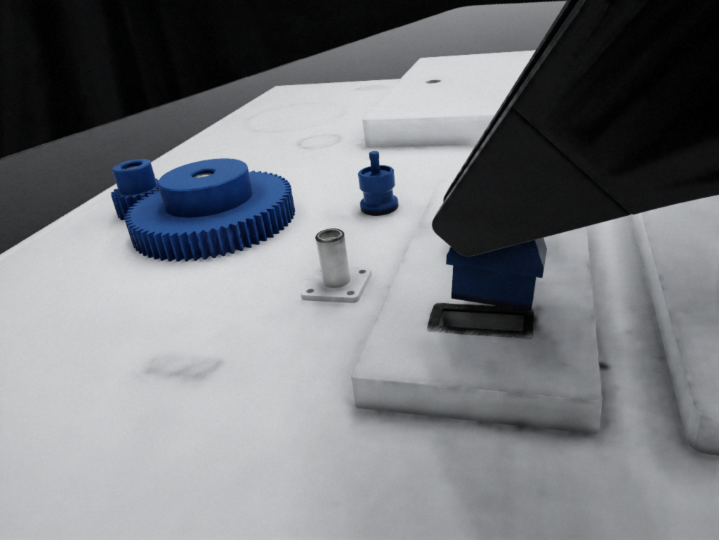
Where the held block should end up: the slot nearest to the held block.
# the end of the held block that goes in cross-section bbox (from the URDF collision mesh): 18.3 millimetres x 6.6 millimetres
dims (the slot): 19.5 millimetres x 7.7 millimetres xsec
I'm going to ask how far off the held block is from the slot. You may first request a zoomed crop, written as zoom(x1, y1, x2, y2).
zoom(360, 200, 570, 410)
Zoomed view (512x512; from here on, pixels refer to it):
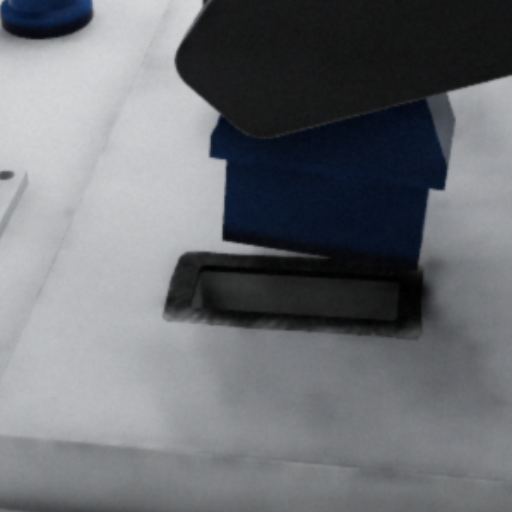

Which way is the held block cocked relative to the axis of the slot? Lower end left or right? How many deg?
left, 5°

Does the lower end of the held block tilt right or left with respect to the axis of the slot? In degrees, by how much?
left, 5°

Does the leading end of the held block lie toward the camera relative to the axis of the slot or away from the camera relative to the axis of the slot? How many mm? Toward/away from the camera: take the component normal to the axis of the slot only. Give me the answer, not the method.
away, 3 mm

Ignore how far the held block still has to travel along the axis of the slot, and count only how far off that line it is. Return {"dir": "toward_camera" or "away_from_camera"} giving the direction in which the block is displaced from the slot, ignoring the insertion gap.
{"dir": "away_from_camera"}

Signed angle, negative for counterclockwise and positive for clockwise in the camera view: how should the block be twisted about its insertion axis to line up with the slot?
-3°

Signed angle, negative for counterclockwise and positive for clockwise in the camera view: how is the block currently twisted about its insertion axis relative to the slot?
3°

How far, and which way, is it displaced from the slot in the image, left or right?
3 mm right

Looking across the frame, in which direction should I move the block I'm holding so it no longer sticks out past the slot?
To the left.

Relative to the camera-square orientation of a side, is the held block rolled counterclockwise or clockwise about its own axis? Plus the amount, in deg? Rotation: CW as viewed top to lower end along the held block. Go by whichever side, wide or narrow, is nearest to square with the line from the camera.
clockwise, 5°
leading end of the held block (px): (322, 237)
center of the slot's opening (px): (294, 291)
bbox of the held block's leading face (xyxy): [221, 206, 423, 271]
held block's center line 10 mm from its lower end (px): (331, 147)
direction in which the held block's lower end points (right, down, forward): [0.03, 0.86, 0.51]
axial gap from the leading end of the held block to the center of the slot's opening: 4 mm
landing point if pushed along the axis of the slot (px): (322, 273)
